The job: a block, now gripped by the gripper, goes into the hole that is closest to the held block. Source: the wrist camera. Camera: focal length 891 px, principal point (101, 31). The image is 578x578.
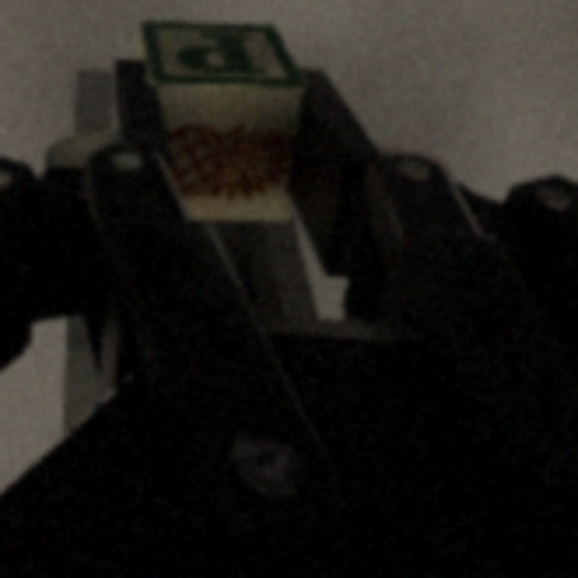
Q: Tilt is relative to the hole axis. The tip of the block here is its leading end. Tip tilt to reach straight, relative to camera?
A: 7.5° away from the camera.
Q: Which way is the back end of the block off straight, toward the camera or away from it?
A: Away from the camera, by 7.5°.
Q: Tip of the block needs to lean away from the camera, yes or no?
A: Yes
